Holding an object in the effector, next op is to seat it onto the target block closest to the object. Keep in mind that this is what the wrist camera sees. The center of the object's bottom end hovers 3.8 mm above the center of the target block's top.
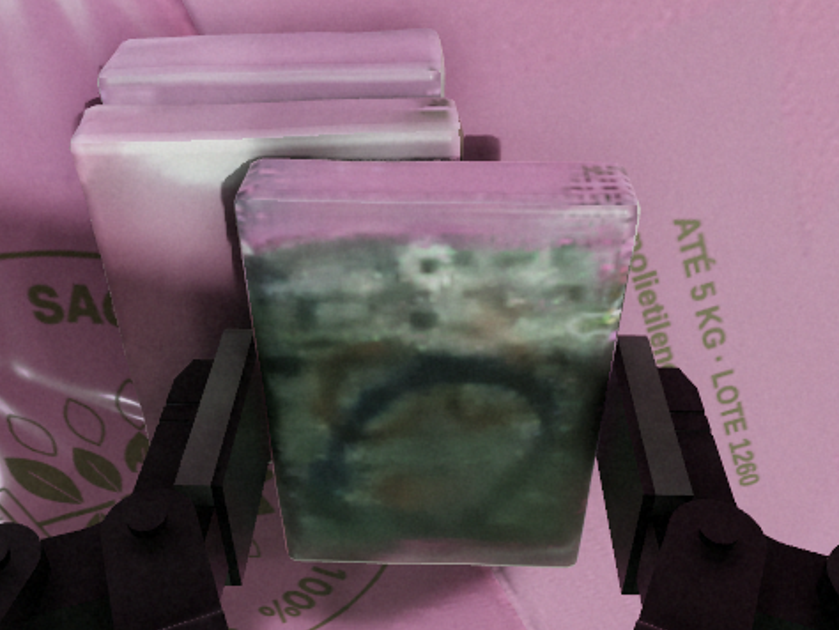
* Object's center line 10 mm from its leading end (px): (433, 401)
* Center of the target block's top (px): (289, 324)
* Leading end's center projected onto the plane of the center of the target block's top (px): (433, 348)
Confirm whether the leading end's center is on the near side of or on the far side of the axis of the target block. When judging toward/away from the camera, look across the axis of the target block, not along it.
Far side
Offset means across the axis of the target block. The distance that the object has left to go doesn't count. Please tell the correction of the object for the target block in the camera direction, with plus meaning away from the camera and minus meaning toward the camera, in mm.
-5.1 mm
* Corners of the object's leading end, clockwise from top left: (248, 153), (626, 157), (570, 514), (296, 508)
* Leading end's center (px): (434, 361)
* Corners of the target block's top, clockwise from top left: (60, 142), (466, 128), (459, 460), (154, 472)
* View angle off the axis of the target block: 38 deg
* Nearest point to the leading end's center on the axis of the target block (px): (287, 338)
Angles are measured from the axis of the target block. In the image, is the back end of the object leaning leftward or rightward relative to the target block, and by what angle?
Leftward, 4°
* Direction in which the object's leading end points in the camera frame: [0.03, -0.62, 0.79]
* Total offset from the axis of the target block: 25.9 mm
